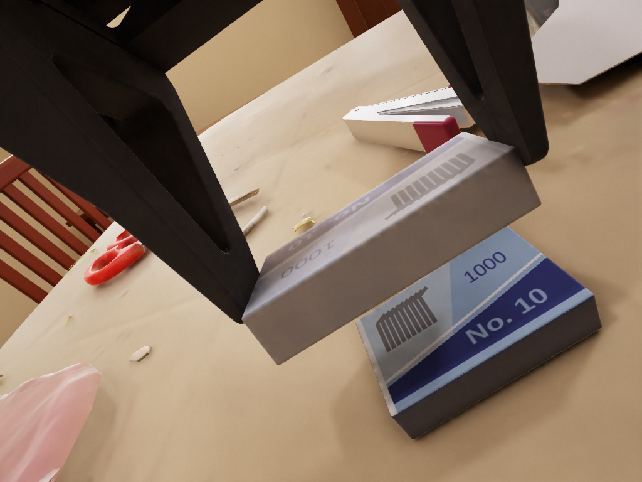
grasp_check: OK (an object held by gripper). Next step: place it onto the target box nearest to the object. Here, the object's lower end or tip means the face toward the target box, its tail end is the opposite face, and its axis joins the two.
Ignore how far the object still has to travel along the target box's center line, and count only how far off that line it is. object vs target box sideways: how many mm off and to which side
5.9 mm, left

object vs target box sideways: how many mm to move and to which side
5.9 mm, right

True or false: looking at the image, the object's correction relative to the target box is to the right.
True

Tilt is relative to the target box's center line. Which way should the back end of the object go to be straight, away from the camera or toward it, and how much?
Toward the camera, 16 degrees.
